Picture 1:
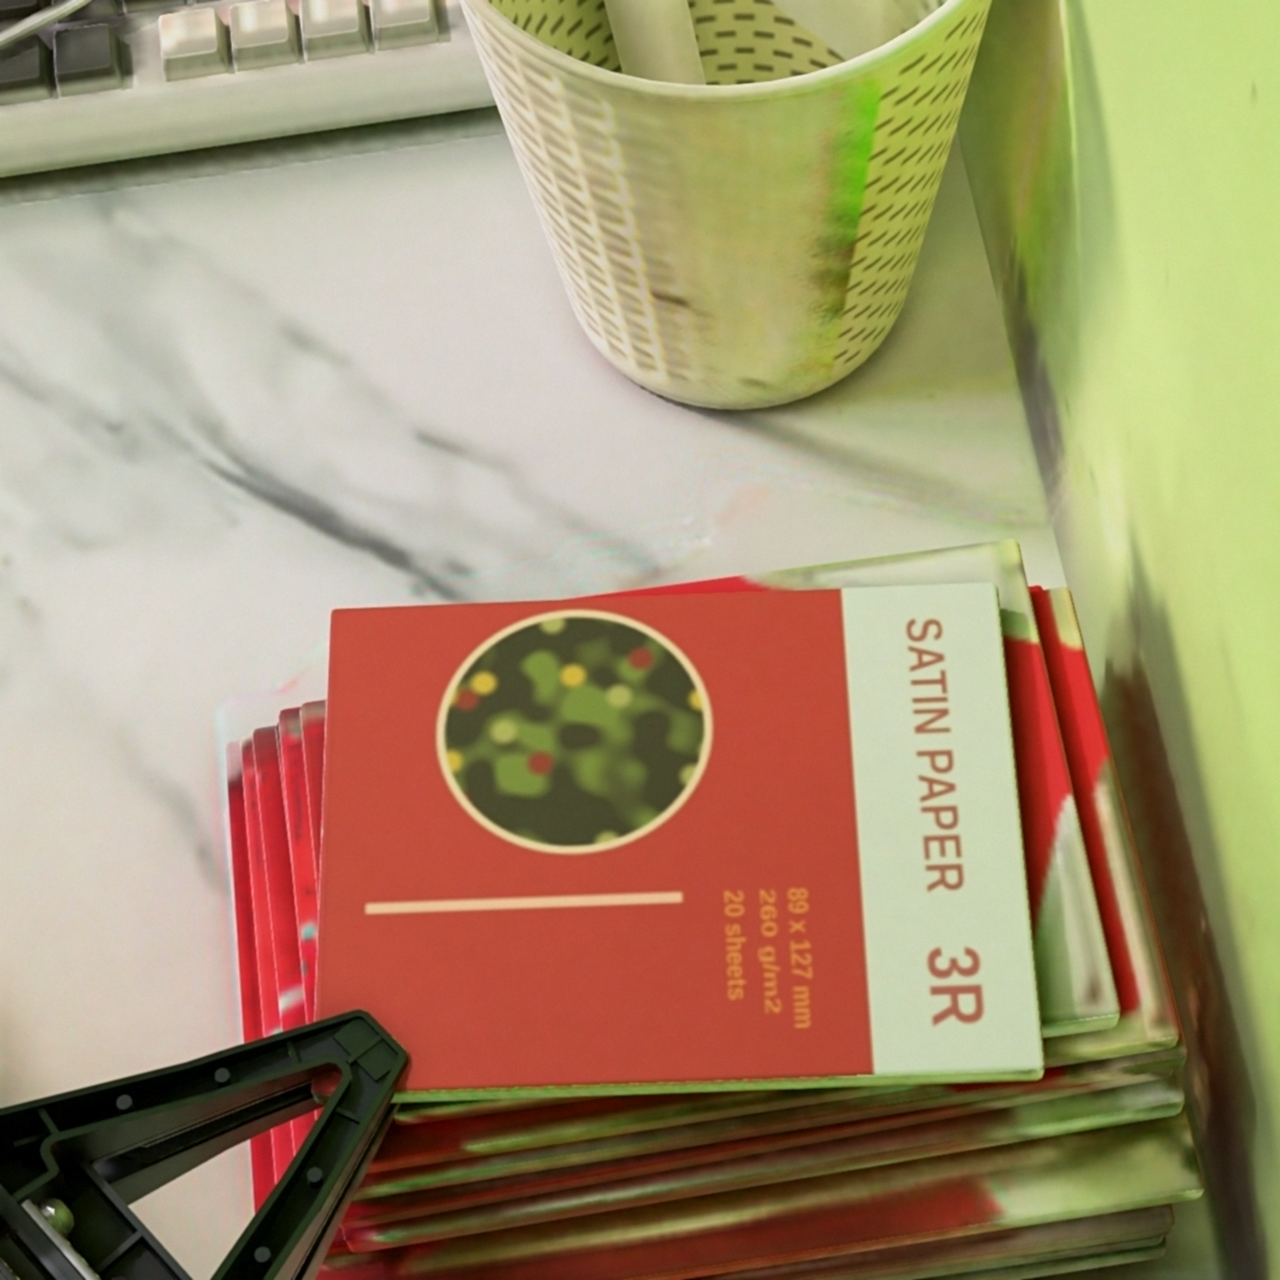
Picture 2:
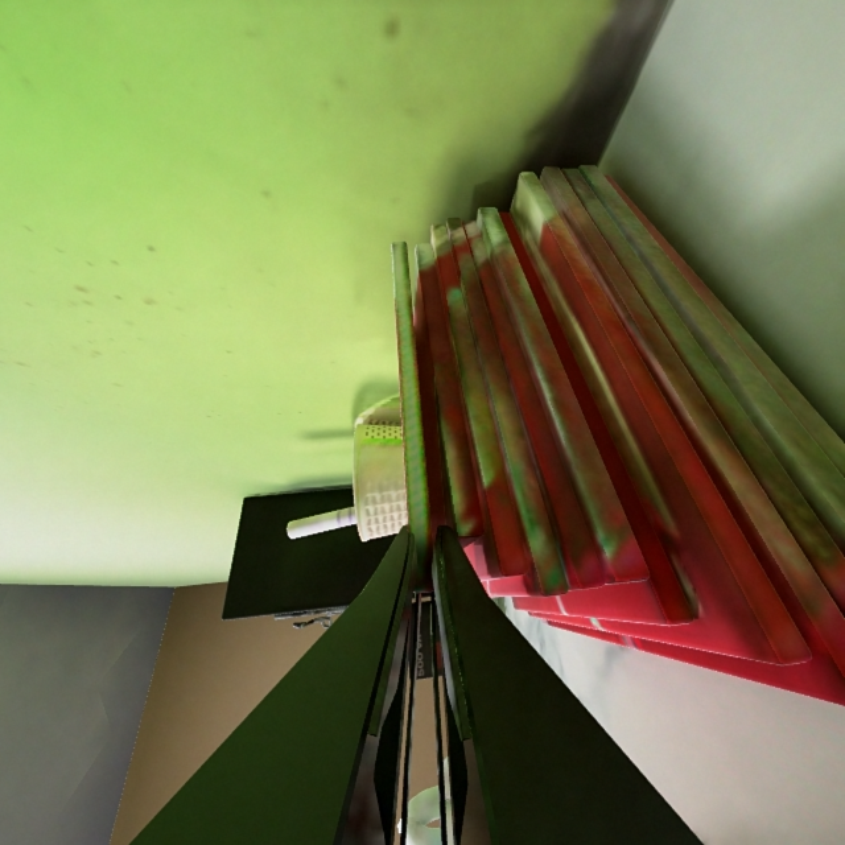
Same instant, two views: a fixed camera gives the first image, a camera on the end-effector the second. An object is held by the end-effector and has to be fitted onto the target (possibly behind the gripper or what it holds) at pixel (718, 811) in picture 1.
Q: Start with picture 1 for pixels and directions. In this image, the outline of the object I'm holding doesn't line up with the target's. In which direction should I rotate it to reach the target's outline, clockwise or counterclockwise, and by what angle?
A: Counterclockwise, 6°.
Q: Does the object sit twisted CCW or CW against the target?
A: It sits twisted 6° CW.
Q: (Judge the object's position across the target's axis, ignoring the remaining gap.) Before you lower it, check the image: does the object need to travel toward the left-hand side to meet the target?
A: No
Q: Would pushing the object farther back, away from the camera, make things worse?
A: No
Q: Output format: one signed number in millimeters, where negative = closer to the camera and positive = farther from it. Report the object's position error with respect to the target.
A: -7.6
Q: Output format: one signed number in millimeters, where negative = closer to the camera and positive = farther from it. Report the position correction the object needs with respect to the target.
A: 7.6
